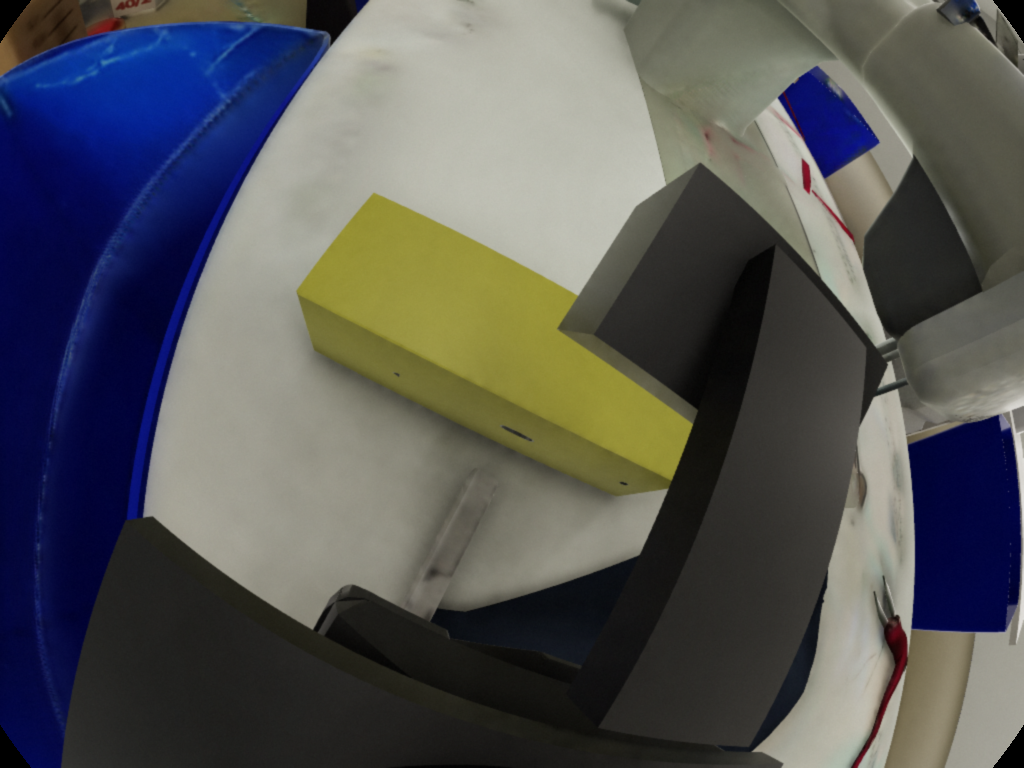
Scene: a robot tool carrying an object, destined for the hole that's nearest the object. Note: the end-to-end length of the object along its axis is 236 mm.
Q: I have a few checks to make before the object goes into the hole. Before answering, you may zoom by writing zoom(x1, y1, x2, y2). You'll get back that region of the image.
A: zoom(430, 400, 620, 590)
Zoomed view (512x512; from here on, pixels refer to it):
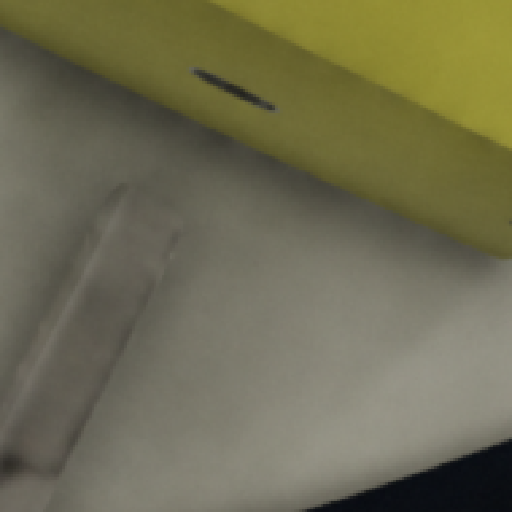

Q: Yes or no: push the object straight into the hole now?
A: No. Swing the object's back end 4 deg right and 5 deg away from the camera, pivoting on its leading end. Move the object 4.6 mm right and 2.8 mm towards the camera. Then guide it straight in.
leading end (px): [152, 201]
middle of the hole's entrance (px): [233, 90]
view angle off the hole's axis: 72 deg
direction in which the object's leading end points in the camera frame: [0.41, -0.78, 0.48]
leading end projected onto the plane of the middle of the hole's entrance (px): [201, 83]
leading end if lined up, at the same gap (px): [185, 210]
